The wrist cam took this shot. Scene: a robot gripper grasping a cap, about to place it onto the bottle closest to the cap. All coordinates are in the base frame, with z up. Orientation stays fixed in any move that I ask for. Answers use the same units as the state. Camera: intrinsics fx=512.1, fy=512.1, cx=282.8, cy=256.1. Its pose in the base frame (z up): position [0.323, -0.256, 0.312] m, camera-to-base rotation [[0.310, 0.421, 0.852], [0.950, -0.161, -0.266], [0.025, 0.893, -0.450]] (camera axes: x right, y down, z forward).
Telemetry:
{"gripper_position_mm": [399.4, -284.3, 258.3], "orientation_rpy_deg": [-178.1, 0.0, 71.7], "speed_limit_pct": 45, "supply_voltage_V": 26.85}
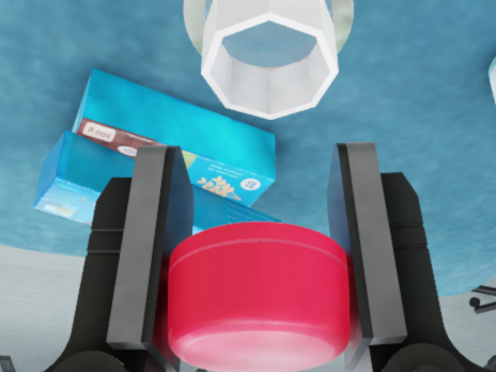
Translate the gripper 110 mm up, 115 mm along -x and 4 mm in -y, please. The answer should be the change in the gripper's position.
[-115.0, -4.0, 110.0]
